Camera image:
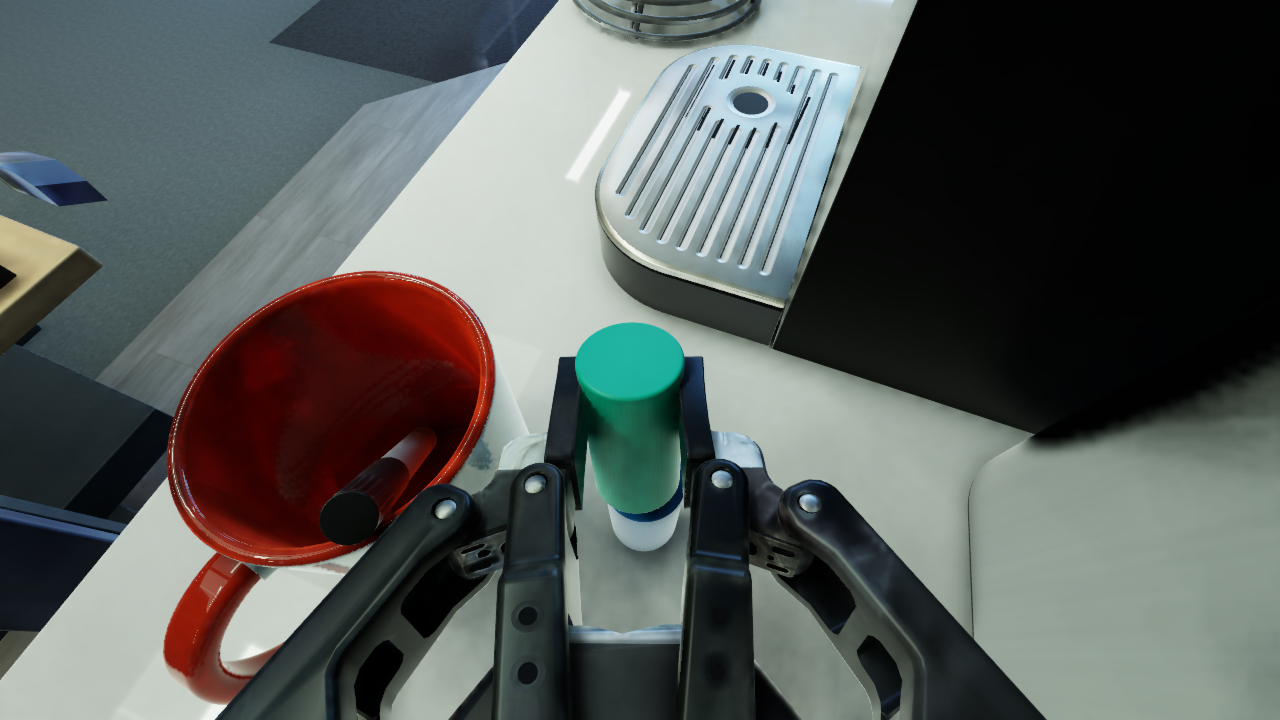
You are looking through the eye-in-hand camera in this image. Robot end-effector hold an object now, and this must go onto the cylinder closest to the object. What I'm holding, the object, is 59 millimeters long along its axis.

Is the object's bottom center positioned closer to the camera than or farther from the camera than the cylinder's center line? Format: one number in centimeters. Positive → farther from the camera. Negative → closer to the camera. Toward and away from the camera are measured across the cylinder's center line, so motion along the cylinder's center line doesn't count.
0.00
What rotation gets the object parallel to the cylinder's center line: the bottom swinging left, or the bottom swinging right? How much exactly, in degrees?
left, 1.2 degrees
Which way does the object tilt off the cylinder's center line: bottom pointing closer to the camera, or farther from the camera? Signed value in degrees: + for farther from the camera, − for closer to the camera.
-14.9
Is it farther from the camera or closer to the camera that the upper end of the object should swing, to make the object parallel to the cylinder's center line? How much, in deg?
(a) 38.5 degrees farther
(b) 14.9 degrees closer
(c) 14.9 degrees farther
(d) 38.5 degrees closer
b
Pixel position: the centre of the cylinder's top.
(644, 479)
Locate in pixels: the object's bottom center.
(637, 475)
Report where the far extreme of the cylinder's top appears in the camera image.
(643, 439)
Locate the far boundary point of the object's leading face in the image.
(637, 440)
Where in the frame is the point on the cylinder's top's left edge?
(602, 480)
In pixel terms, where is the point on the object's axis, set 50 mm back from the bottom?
(630, 379)
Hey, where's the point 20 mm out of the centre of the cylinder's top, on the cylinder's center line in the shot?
(644, 461)
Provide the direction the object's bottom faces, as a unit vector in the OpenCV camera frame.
[0.03, 0.69, 0.72]
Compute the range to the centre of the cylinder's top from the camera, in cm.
19.1 cm
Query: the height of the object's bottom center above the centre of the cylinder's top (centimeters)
0.42 cm
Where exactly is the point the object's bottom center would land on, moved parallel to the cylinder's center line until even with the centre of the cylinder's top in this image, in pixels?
(637, 479)
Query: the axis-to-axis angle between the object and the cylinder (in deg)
14.9 degrees
